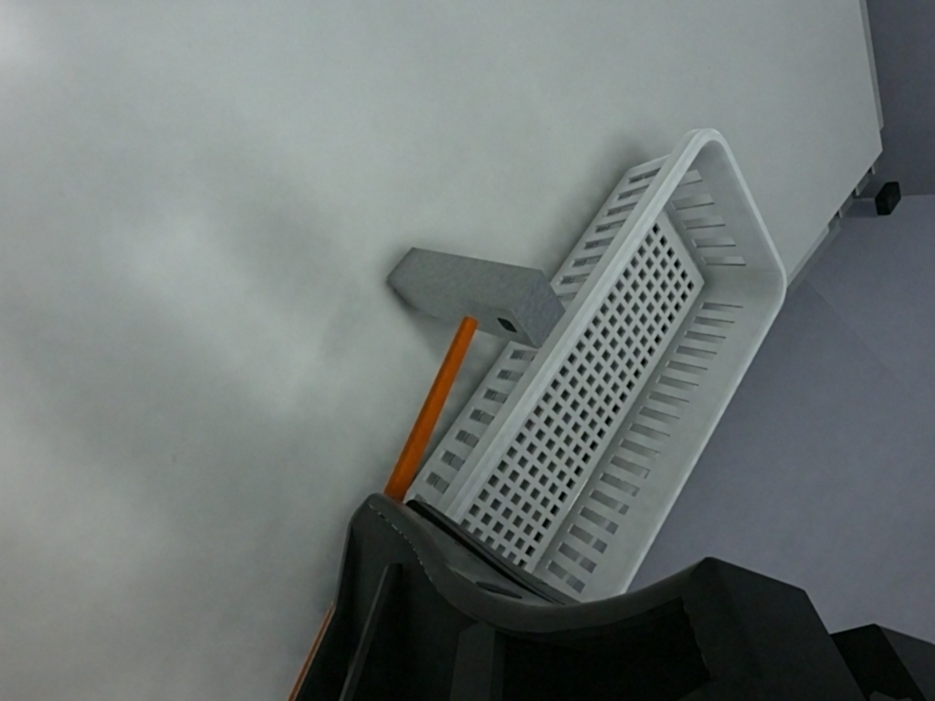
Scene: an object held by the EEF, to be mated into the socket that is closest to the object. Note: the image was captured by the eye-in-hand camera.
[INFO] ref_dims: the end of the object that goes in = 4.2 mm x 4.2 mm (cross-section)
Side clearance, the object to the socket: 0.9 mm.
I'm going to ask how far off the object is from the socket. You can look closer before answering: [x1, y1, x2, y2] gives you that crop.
[360, 260, 550, 450]
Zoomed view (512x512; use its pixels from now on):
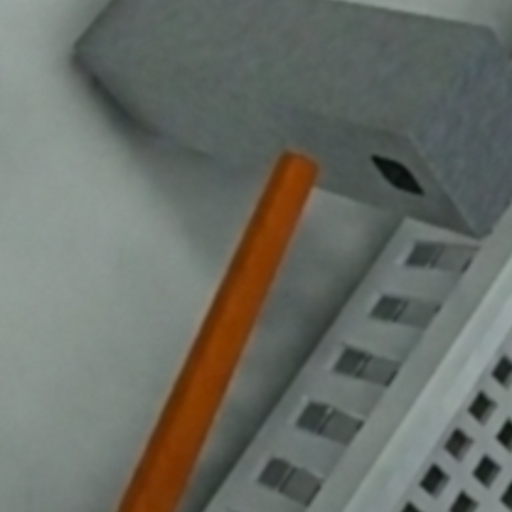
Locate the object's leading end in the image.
(301, 158)
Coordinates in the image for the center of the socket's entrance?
(397, 175)
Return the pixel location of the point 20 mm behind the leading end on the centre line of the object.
(225, 328)
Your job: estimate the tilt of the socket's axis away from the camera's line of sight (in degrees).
70
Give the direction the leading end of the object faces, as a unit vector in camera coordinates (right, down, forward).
[0.40, -0.91, 0.13]
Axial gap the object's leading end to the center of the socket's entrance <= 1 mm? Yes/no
No
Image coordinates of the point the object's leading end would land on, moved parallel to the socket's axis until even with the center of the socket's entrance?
(334, 115)
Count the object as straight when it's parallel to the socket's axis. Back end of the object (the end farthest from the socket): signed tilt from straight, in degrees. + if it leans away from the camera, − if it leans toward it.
8°
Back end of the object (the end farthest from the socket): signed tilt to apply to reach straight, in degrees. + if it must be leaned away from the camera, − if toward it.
-8°
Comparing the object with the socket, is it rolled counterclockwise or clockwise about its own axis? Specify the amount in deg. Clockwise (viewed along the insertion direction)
Can't tell exactly from this view: probably between 0 degrees and 30 degrees counterclockwise. A closer look or another angle would help.
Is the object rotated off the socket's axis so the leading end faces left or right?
Left
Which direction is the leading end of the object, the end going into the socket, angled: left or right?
left
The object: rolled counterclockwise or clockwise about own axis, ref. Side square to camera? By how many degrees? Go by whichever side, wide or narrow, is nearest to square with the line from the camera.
Unclear from this view: somewhere between 44 degrees clockwise and 14 degrees clockwise. A closer look or another angle would help.
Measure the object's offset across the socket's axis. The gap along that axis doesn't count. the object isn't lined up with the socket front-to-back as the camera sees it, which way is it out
forward, toward the camera
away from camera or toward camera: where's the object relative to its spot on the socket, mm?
toward camera, 2.7 mm
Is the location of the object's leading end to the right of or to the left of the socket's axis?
Left
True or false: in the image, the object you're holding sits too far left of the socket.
True
